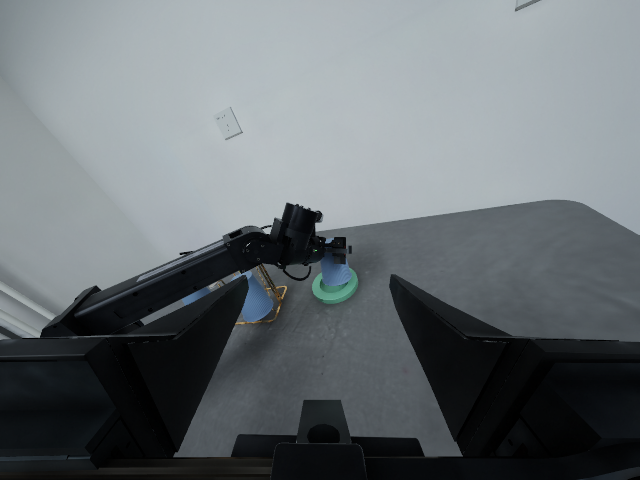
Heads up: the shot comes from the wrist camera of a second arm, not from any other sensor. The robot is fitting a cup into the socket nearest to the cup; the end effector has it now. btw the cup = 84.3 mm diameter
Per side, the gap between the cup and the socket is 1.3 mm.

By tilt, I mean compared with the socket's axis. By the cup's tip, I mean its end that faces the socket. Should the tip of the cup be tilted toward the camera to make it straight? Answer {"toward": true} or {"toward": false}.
{"toward": false}
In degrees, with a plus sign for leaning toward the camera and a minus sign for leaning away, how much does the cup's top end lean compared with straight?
-9°
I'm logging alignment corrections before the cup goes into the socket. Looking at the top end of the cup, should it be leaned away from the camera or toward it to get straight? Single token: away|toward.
toward
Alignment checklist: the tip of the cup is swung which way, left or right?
left
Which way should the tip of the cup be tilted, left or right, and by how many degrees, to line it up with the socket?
Right, 7 degrees
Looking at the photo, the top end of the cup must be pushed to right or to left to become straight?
left
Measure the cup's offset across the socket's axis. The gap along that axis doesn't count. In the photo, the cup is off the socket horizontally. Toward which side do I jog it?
The left side
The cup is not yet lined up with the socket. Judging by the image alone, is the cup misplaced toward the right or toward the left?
Toward the right
